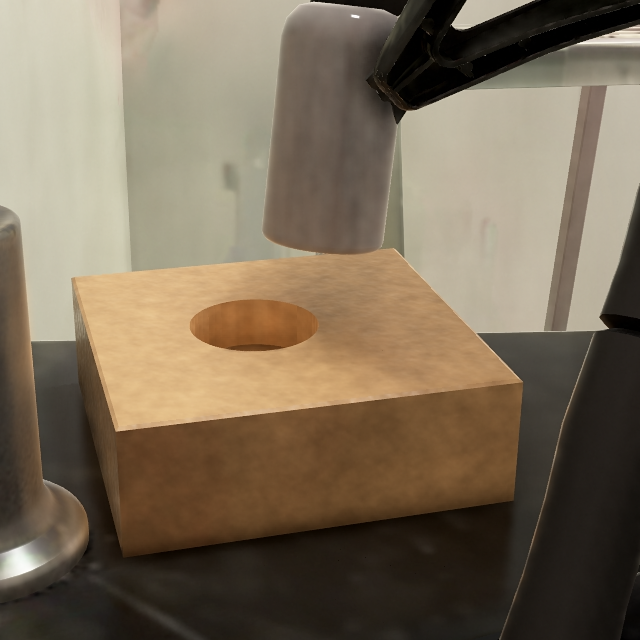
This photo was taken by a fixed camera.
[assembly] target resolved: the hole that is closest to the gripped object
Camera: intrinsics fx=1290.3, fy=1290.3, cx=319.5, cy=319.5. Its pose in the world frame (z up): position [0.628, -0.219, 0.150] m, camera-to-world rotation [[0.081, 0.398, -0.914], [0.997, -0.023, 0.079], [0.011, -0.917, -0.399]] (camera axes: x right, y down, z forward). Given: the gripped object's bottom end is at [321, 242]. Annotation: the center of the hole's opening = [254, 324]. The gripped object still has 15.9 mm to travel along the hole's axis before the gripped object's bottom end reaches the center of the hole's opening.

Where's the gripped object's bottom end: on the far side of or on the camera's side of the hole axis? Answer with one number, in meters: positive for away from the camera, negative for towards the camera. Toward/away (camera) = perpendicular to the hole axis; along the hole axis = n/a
0.0116
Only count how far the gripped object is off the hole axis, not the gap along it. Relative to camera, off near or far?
Far
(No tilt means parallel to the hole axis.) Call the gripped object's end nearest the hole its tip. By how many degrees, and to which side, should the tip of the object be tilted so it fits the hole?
6° to the right
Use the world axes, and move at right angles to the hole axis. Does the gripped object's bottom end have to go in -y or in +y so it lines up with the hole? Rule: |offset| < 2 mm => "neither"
-y
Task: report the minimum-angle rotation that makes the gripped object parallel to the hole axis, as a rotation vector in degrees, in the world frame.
[6, 9, 0]
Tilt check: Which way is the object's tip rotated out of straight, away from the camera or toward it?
The tip is rotated 9° toward the camera.
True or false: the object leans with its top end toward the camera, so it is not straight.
False
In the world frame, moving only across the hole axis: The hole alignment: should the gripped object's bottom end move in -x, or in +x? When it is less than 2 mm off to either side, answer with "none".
+x
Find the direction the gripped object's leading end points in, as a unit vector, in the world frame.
[0.15, -0.11, -0.98]
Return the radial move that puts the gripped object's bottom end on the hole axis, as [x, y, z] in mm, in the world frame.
[10.6, -16.4, 0.0]
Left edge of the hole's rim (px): [189, 324]
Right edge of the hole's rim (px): [318, 324]
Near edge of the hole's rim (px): [252, 351]
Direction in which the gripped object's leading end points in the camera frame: [-0.11, 0.96, 0.25]
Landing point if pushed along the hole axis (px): [320, 304]
